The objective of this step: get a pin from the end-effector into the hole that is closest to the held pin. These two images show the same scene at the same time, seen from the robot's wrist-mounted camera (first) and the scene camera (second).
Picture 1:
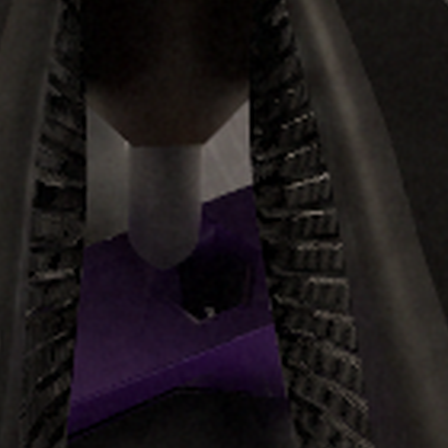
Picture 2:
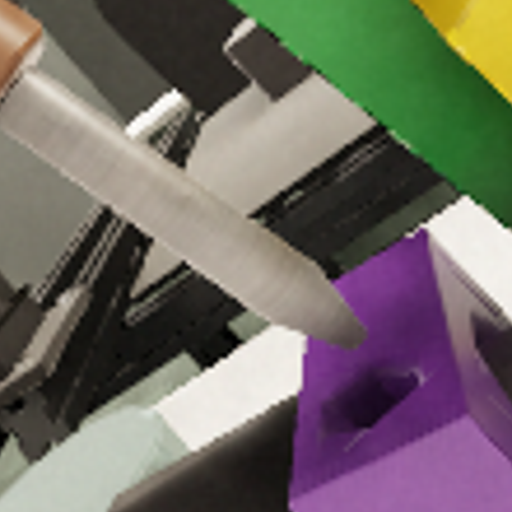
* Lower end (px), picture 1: x=163, y=258
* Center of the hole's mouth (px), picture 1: x=205, y=273
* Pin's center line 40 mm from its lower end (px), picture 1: x=166, y=33
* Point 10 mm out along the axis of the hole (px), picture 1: x=190, y=205
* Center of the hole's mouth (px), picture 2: x=369, y=392
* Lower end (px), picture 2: x=360, y=341
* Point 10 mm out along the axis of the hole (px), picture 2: x=276, y=288
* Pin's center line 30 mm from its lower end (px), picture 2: x=47, y=118
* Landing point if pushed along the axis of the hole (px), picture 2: x=382, y=365
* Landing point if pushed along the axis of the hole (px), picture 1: x=167, y=274
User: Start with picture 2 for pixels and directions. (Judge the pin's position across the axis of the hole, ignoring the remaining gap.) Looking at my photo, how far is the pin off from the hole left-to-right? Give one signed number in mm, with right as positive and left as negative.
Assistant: +2 mm
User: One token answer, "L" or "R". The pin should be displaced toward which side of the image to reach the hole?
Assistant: L
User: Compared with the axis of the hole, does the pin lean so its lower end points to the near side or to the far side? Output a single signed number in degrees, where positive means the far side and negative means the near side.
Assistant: 0
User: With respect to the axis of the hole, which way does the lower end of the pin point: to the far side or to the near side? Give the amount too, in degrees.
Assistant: 0°
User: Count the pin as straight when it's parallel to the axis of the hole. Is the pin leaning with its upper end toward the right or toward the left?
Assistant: Its upper end is leaning toward the left.
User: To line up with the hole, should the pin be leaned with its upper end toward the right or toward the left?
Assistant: Its upper end should be leaned toward the right.
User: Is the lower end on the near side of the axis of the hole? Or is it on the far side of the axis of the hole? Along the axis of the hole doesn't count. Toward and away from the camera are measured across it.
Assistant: Far side
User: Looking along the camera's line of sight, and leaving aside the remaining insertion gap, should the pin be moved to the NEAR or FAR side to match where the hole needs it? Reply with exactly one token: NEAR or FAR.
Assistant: NEAR
